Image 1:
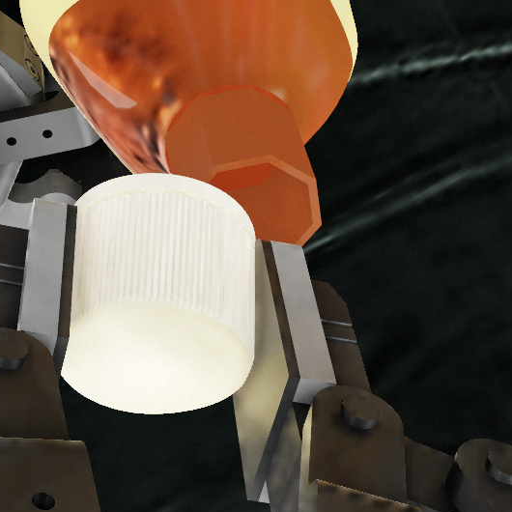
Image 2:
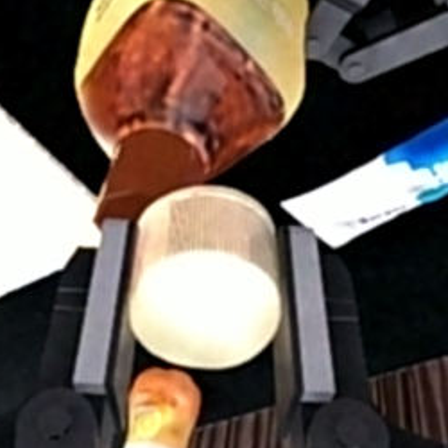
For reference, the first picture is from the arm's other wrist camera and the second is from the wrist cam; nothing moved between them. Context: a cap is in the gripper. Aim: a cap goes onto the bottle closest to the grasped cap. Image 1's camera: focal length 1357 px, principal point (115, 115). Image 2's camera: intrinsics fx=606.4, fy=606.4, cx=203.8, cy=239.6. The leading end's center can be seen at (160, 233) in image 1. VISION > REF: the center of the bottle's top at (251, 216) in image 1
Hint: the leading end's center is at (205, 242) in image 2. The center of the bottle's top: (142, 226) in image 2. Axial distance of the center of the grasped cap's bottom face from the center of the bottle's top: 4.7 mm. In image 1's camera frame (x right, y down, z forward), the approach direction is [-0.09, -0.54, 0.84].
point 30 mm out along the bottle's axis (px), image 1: (286, 338)
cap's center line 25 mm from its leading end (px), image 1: (153, 363)
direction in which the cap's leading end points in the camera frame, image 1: [0.07, -0.71, 0.70]
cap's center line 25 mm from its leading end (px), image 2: (204, 314)
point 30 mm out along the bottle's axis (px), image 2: (113, 332)
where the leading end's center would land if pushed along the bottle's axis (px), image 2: (208, 227)
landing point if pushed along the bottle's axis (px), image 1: (157, 216)
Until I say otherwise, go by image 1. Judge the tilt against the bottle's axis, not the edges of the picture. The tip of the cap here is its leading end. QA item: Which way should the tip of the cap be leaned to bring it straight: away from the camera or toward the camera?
The tip should be leaned 10.6° away from the camera.
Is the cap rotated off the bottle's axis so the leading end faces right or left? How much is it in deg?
right, 11.2°
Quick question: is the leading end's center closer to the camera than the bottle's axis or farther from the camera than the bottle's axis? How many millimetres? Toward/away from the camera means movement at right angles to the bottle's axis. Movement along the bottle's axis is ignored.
closer, 4.5 mm
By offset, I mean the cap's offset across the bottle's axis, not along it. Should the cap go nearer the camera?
No
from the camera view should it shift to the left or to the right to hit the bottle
to the right
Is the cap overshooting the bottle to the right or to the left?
left
